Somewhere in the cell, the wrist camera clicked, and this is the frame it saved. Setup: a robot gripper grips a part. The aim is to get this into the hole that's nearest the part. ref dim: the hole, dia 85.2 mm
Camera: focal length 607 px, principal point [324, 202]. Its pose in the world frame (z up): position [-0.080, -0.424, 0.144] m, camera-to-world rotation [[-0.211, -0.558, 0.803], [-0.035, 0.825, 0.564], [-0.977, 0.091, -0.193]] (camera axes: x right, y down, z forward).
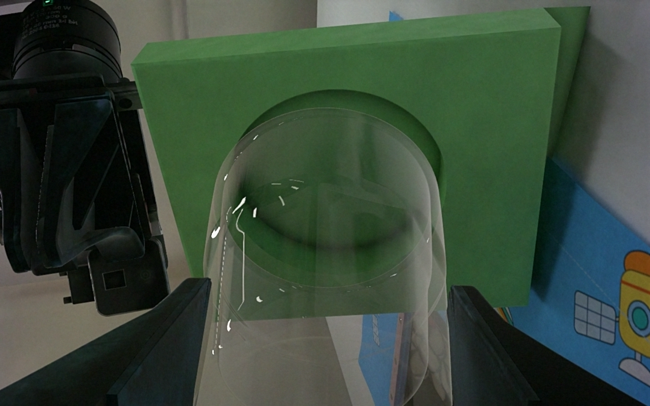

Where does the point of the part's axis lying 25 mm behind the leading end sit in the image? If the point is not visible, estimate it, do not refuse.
[325, 249]
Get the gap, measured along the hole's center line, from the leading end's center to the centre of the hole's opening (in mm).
11.2
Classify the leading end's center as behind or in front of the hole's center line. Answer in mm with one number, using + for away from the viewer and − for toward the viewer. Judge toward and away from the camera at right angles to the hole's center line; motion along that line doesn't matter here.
0.6
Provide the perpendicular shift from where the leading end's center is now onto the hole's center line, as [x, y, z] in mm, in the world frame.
[-0.9, -0.6, -3.6]
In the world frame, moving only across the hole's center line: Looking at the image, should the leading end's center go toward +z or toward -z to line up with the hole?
-z
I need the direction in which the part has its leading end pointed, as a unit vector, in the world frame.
[0.97, 0.00, -0.23]
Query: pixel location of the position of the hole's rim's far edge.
[333, 274]
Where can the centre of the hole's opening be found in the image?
[336, 191]
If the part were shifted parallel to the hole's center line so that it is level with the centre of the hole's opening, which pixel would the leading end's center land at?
[326, 192]
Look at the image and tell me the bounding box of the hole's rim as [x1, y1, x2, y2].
[227, 89, 446, 274]
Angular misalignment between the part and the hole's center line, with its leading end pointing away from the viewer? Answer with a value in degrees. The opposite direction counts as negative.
0
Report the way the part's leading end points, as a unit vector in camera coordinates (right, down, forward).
[0.02, -0.56, 0.83]
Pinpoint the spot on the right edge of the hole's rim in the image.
[445, 194]
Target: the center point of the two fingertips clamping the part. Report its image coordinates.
[325, 329]
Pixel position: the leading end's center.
[326, 208]
